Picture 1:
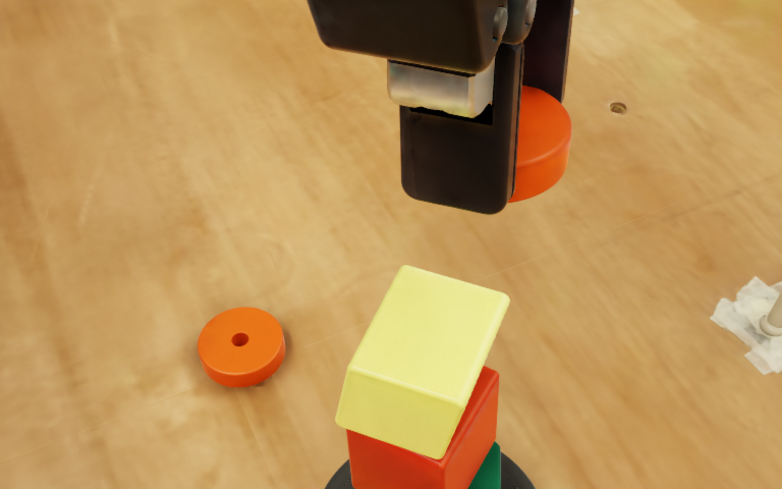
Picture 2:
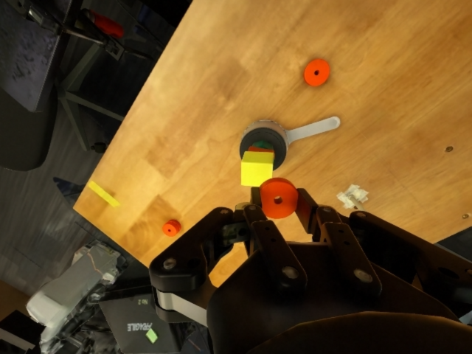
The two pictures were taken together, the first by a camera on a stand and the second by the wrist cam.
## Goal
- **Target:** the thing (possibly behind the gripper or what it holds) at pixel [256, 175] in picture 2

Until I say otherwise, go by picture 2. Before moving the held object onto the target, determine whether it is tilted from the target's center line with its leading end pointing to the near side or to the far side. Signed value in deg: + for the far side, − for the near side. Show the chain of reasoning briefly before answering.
Leading end at [276, 195]
10 mm back along its center line: [278, 200]
If it were straight, that would be at [276, 201]
The difference has a component of 0.3 px to the near side
At about 1.04 px/mm, that's 0.3 / 1.04 = 0.3 mm
Its rear end leans asin(0.3 / 10) = 2° that way, so its leading end points to the far side
Answer: 2
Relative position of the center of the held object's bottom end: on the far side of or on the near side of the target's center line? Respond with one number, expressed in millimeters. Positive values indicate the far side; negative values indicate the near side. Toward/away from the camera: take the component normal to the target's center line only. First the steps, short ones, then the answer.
Picture 2: leading end at [276, 195], target at [256, 175]
Picture 1: leading end at [483, 157], target at [430, 328]
Let g be the gap along the axis, d the offset away from picture 2's camera, and s the offset to the right in picture 2
s ≈ 21.4 mm
In picture 2 it looks 13.9 mm out along the axis: 0.37 g + 0.92 d - 0.13 s = 13.9
In picture 1 it looks 36.9 mm out along the axis: 0.62 g - 0.31 d + 0.72 s = 36.9
Solving: g = 36.4 mm, d = 3.5 mm
Answer: 3.5
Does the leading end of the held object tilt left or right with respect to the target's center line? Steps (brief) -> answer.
Leading end at [276, 195]
10 mm back along its center line: [278, 200]
If it were straight, that would be at [276, 201]
The difference has a component of 1.7 px right
At about 1.2 px/mm, that's 1.7 / 1.2 = 1.4 mm
Its rear end leans asin(1.4 / 10) = 8° that way, so its leading end points left
Answer: Left
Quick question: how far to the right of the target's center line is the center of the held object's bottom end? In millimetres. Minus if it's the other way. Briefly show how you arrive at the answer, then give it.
Leading end at [276, 195], target at [256, 175]
Gap along the axis ≈ 36.7 mm
Pushed straight on, it lands at [275, 180]
Its miss has a component of 20.0 px right
Scale that way ≈ 0.93 px/mm
Offset = 20.0 / 0.93 = 21.5 mm
Answer: 21.5
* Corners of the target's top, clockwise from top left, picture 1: [402, 261], [510, 291], [462, 403], [345, 366]
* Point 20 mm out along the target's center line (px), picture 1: [429, 271]
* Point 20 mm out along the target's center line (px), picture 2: [254, 182]
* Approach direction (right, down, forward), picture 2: [0.18, -0.37, 0.91]
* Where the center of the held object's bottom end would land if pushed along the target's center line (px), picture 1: [478, 269]
